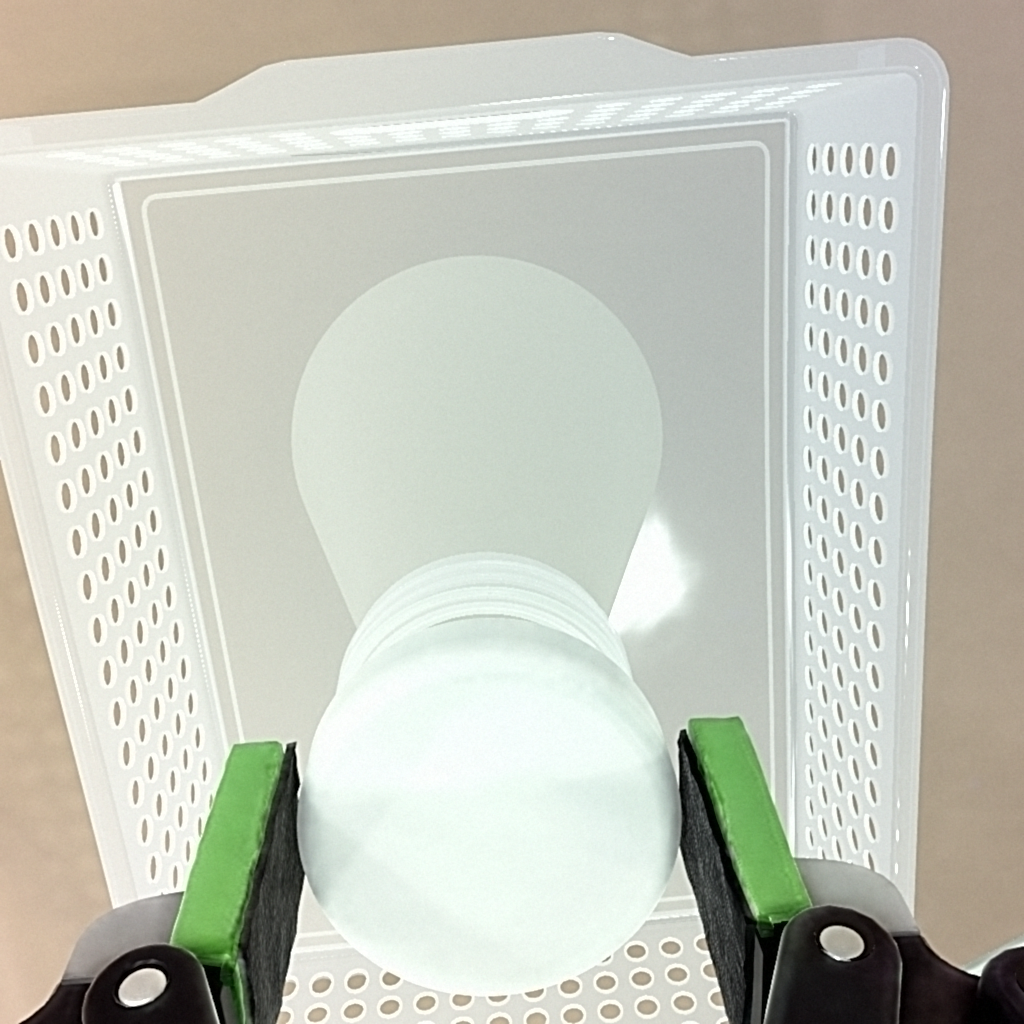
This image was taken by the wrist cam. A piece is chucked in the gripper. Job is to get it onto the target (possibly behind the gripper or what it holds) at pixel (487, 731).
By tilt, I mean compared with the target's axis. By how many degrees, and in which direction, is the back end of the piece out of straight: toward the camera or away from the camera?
3.9°, toward the camera

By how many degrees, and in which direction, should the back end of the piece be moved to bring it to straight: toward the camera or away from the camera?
3.9°, away from the camera

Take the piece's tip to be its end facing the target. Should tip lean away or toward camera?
toward

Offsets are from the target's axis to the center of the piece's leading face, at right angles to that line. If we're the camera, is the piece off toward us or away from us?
away from us

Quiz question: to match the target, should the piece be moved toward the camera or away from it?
Toward it

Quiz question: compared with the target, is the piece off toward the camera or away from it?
Away from it
